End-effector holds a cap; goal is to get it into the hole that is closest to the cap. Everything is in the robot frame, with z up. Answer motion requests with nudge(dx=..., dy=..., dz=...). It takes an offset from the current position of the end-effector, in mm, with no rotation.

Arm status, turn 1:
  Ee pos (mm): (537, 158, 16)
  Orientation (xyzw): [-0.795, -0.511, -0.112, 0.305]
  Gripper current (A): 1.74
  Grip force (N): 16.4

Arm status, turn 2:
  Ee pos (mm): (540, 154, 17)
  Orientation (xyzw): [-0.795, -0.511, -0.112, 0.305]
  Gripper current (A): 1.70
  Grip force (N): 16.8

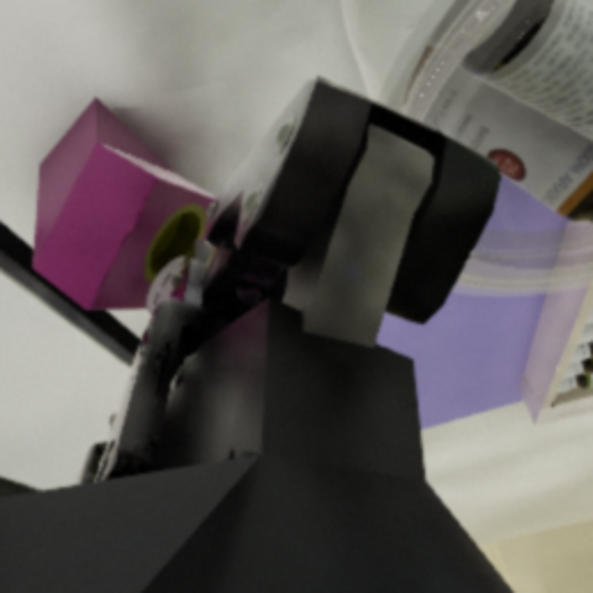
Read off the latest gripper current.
1.70 A
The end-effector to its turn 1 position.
nudge(dx=-3, dy=4, dz=-1)
